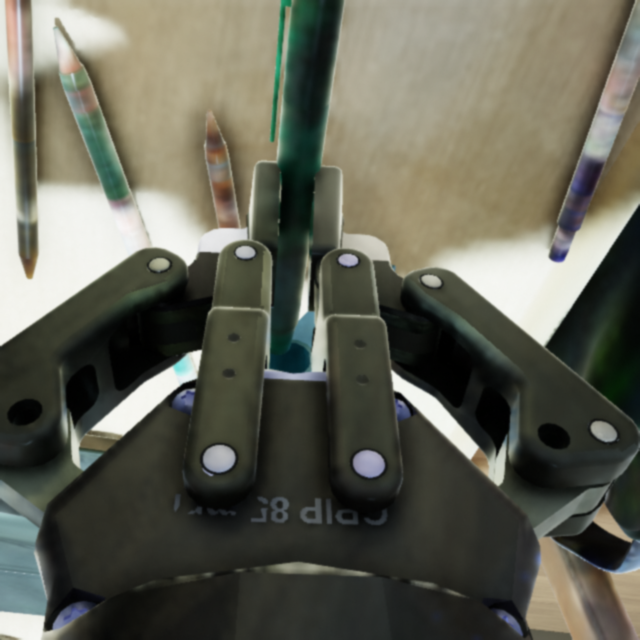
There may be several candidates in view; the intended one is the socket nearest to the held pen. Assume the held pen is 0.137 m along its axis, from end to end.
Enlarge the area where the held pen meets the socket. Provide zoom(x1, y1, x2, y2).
zoom(190, 250, 390, 450)
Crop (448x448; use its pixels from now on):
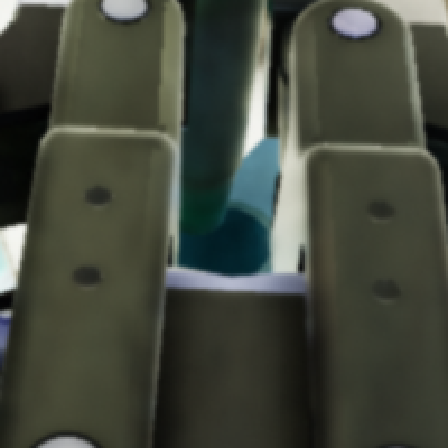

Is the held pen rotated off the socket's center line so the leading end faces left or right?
left

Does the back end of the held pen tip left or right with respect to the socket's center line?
right

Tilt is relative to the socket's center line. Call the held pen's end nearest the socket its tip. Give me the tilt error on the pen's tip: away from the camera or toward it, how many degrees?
Away from the camera, 5.7°

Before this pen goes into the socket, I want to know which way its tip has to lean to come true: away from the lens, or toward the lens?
Toward the lens

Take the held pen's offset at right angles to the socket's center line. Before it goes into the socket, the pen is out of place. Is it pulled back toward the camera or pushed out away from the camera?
Pushed out

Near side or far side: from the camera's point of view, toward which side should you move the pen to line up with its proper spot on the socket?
Near side

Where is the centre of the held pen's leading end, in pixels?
(196, 213)

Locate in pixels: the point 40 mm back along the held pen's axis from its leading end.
(218, 25)

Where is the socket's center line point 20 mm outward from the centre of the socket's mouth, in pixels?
(206, 151)

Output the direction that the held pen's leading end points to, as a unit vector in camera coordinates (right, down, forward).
[-0.12, 0.66, 0.74]

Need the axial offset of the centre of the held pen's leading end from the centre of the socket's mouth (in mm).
4 mm

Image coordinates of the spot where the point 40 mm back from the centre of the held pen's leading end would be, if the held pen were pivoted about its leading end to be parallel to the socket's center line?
(175, 7)

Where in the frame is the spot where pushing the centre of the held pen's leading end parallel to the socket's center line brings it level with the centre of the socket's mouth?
(197, 229)
